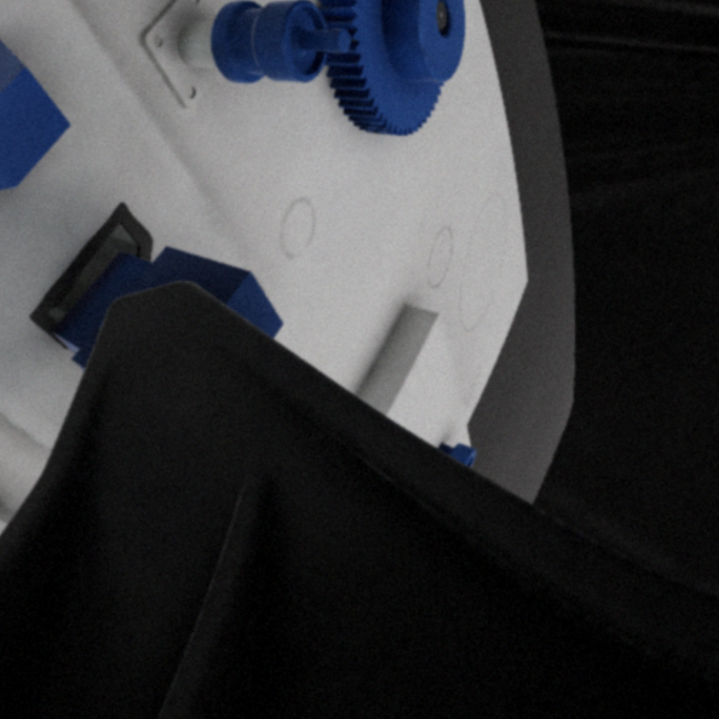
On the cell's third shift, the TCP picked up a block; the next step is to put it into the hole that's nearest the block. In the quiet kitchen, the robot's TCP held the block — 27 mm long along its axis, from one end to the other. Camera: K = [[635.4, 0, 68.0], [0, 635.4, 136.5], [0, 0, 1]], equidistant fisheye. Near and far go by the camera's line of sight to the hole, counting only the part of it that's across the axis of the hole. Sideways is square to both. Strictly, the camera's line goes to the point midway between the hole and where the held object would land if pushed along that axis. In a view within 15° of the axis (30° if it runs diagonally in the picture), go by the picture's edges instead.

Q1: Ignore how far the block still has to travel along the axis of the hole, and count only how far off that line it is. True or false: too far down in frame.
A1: True
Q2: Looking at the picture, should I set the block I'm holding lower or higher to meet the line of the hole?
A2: higher
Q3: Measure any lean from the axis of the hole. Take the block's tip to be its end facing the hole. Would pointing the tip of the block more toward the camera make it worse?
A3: No
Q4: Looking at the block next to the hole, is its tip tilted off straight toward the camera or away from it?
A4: Its tip is tilted off away from the camera.
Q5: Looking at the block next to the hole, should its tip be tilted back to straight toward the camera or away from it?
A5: Its tip should be tilted back toward the camera.
